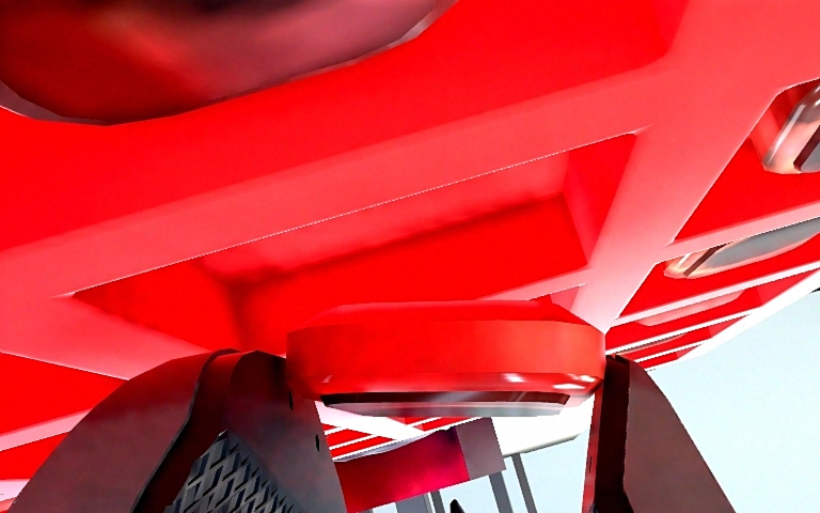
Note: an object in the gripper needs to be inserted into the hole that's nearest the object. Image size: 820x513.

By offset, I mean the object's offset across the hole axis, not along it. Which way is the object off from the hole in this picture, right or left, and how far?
Right, 4.9 mm
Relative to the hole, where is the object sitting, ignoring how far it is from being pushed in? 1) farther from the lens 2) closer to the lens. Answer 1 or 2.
1
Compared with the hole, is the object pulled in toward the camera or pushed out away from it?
Pushed out
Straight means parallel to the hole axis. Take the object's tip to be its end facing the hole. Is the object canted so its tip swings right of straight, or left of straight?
Right
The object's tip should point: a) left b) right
a
